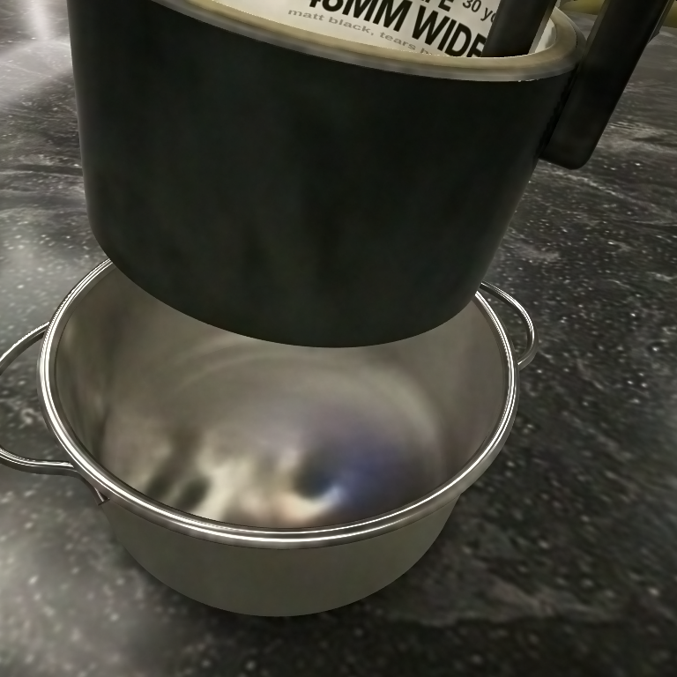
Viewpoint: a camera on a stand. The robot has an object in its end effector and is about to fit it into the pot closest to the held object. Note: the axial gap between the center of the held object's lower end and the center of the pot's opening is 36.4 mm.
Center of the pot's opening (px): (288, 329)
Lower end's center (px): (297, 208)
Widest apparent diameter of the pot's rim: 456 px
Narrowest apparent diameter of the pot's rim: 311 px
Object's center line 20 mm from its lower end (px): (313, 124)
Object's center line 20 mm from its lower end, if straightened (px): (301, 121)
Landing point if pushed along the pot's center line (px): (291, 330)
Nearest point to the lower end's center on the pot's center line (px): (294, 207)

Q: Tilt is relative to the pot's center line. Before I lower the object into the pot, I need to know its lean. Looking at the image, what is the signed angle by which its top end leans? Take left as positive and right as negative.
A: -7°

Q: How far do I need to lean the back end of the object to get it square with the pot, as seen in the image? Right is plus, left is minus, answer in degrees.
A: -7°

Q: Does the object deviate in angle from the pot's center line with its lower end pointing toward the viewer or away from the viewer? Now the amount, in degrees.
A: 2° away

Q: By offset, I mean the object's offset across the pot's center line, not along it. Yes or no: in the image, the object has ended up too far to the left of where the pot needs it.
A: No

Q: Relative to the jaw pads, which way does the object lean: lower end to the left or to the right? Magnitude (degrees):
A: 0°
